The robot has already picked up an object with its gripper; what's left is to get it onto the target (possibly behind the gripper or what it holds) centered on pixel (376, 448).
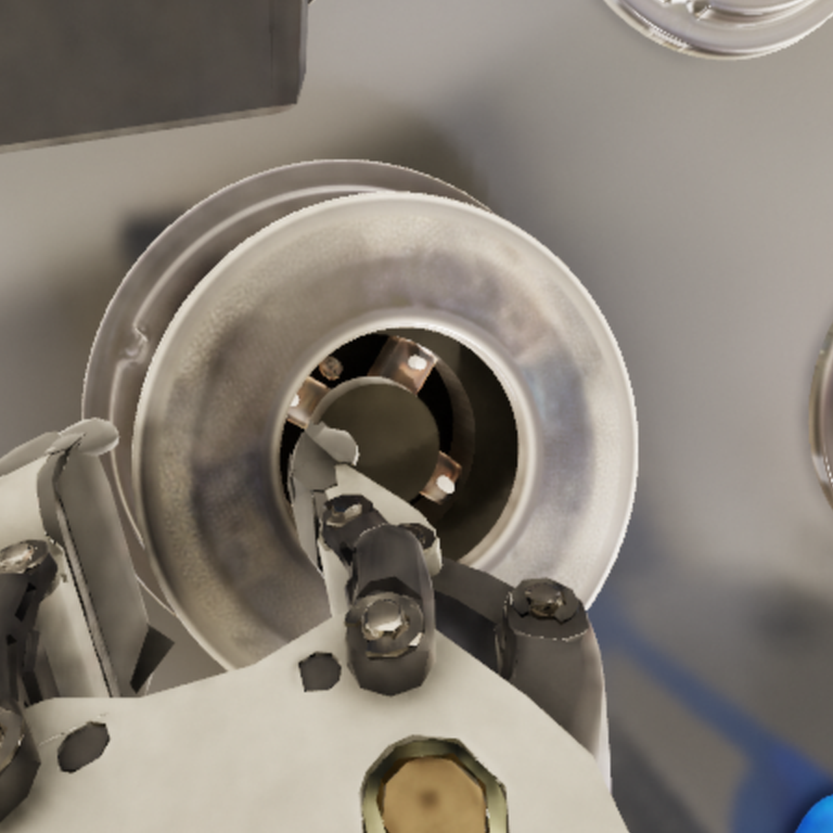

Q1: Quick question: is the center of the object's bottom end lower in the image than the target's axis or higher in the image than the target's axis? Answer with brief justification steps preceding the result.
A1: Leading end at [402, 451], target at [376, 448]
Gap along the axis ≈ 22.8 mm
Pushed straight on, it lands at [379, 429]
Its miss has a component of 19.2 px up in the image
Scale that way ≈ 3.26 px/mm
Offset = 19.2 / 3.26 = 5.9 mm
So: Higher

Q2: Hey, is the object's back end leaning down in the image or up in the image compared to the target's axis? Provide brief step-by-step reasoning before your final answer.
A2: Leading end at [402, 451]
10 mm back along its center line: [415, 460]
If it were straight, that would be at [415, 463]
The difference has a component of 3.5 px up in the image
At about 3.99 px/mm, that's 3.5 / 3.99 = 0.9 mm
Its back end leans asin(0.9 / 10) = 5° that way, so its leading end points down in the image
So: Up

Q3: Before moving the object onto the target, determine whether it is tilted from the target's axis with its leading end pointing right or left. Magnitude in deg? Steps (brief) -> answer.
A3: Leading end at [402, 451]
10 mm back along its center line: [415, 460]
If it were straight, that would be at [415, 463]
The difference has a component of 0.6 px right
At about 3.9 px/mm, that's 0.6 / 3.9 = 0.2 mm
Its back end leans asin(0.2 / 10) = 1° that way, so its leading end points left
So: 1° left
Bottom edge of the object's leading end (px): [407, 716]
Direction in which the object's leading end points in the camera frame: [-0.18, 0.03, 0.98]
